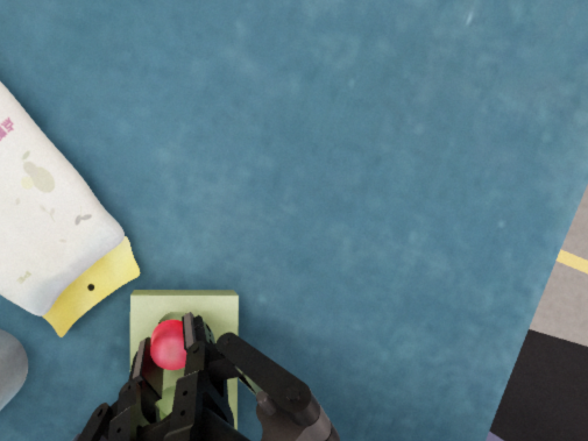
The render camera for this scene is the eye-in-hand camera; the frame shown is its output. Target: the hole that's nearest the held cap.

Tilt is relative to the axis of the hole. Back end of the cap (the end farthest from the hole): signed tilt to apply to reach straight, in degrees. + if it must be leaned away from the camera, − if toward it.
-13°
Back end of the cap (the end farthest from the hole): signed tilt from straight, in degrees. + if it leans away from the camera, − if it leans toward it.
13°
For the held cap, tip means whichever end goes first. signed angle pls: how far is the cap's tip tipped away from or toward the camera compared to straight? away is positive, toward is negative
-13°
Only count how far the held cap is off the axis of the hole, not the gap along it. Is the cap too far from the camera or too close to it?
Too close to the camera, by 2.3 mm.
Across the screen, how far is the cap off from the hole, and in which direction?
3.2 mm to the left
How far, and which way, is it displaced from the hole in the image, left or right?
3.2 mm left
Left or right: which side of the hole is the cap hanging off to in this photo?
left
